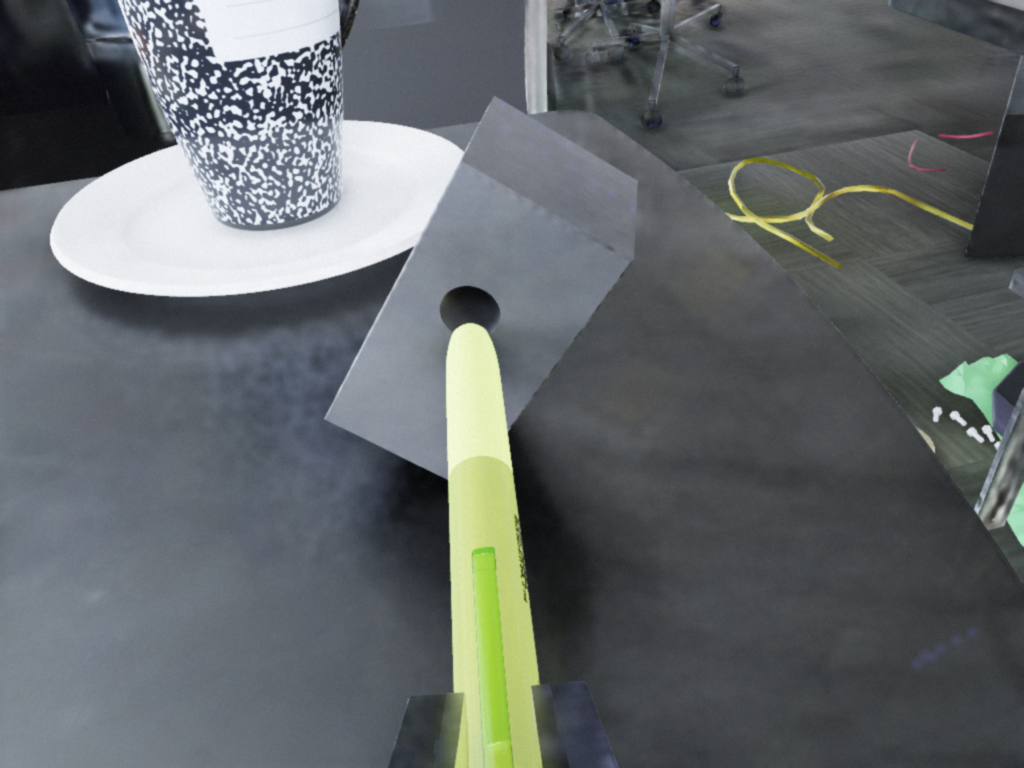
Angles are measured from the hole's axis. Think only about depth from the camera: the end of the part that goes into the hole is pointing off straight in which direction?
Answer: Away from the camera

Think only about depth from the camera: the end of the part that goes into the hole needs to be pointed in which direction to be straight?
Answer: Toward the camera

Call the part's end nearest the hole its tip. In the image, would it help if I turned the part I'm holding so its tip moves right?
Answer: Yes

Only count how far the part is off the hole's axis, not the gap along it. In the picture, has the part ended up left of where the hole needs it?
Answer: No

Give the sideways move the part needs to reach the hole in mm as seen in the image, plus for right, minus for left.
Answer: -1.9 mm

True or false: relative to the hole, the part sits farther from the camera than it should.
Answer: True

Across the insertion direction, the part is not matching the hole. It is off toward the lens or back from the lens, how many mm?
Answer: Back from the lens, 5.2 mm.
